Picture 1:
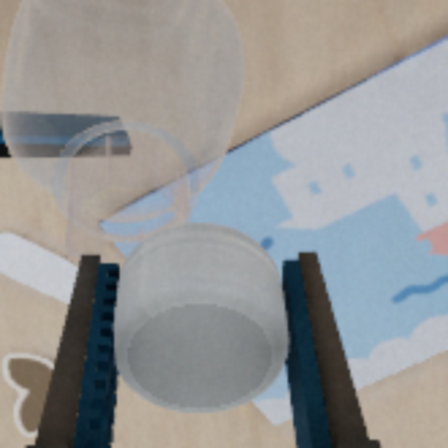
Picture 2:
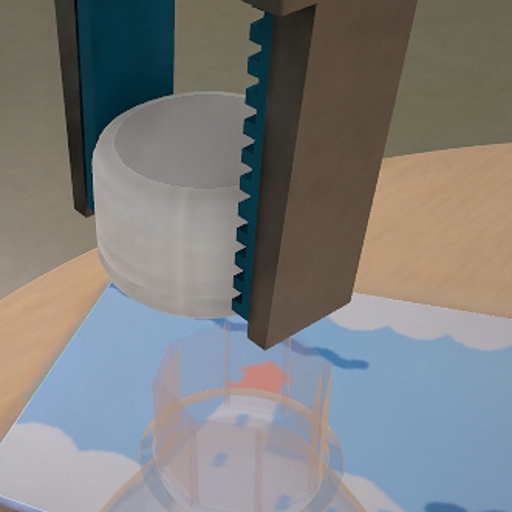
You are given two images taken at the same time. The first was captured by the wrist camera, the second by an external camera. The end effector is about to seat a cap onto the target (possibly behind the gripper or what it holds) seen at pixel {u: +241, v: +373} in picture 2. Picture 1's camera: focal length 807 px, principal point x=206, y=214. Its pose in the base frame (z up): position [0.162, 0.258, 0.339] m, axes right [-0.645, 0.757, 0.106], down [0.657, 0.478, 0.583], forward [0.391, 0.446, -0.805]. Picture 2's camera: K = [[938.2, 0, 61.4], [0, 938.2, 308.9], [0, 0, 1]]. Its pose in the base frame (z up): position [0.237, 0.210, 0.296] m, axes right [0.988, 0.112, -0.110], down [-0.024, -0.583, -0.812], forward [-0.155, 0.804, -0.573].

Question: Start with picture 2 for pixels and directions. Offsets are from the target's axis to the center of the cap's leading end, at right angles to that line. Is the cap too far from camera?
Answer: Yes
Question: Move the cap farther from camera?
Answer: No
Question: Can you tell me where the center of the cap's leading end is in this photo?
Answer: x=202, y=258
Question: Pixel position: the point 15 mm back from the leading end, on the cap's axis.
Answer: x=204, y=178
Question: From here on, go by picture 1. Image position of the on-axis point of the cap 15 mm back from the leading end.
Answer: x=199, y=332
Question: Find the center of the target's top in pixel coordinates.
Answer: x=127, y=231
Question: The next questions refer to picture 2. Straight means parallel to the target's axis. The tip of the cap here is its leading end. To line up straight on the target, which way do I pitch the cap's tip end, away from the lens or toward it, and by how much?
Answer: Toward the lens, 5°
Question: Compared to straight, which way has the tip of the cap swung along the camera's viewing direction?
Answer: Away from the camera
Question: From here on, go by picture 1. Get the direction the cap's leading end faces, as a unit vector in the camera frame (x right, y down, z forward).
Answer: [-0.01, -0.56, 0.83]
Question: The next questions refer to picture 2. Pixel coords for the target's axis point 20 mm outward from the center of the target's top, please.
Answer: x=241, y=264
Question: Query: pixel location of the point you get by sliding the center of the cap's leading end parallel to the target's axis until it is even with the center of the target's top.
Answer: x=204, y=322
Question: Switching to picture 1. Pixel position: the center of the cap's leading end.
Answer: x=199, y=282
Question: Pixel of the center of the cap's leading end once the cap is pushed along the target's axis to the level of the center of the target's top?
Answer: x=193, y=244
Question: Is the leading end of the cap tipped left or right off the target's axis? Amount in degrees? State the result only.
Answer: 5° right
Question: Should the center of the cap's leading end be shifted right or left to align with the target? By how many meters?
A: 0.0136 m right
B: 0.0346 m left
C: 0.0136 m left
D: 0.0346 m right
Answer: C
